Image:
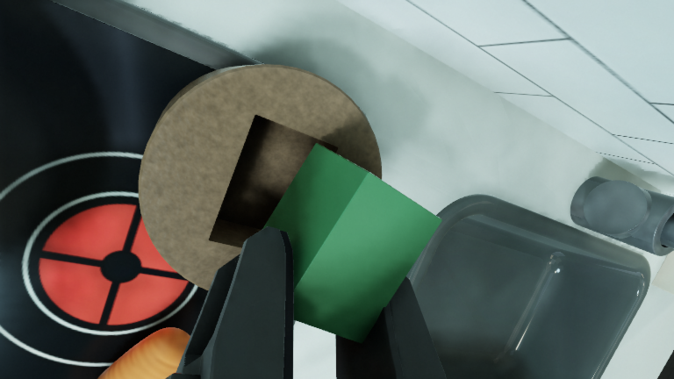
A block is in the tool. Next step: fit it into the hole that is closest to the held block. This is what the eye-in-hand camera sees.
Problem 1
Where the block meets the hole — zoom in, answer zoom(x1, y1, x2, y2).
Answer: zoom(140, 49, 470, 379)
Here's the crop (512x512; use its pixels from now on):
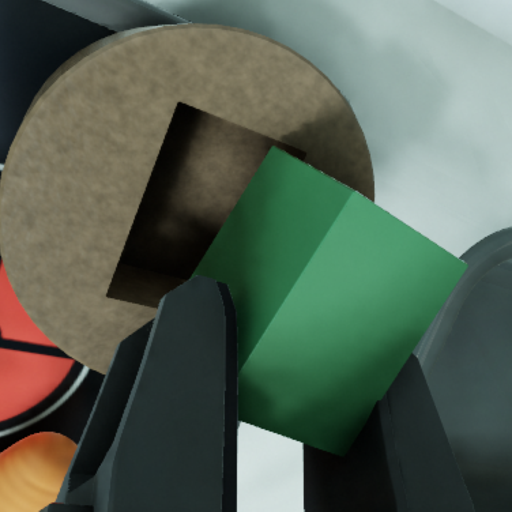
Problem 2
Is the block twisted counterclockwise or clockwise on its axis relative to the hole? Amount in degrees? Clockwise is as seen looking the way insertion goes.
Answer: 11° clockwise
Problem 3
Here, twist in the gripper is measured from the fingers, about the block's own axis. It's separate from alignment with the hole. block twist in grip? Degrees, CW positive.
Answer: +9°
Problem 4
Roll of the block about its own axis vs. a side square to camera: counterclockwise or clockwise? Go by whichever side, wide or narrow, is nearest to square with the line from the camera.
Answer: counterclockwise
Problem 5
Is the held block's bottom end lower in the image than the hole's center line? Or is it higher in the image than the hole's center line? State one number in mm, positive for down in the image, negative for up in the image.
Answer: 7.8
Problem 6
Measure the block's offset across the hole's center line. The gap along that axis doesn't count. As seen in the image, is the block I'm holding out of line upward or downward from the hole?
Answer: downward
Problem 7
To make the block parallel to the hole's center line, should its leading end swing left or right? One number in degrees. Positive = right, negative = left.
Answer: 0
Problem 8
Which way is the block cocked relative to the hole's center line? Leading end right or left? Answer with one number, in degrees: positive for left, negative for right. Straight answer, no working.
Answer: 0
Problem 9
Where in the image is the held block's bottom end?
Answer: [273, 253]
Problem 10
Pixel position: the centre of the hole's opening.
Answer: [209, 222]
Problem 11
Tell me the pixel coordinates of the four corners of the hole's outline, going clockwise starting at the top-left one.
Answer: [178, 100], [307, 152], [236, 326], [105, 296]
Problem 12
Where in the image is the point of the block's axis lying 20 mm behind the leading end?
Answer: [308, 291]
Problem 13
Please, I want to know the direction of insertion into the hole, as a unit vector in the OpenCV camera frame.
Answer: [-0.37, -0.29, 0.88]
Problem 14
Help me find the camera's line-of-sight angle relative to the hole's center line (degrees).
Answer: 22
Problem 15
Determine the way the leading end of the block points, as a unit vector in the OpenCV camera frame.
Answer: [-0.37, -0.29, 0.88]
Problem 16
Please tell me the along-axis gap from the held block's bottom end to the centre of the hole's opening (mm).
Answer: 2.0
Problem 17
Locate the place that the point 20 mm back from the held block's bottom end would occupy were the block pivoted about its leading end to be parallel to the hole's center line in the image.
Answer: [308, 291]
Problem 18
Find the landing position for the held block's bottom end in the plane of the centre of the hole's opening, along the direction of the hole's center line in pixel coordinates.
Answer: [270, 250]
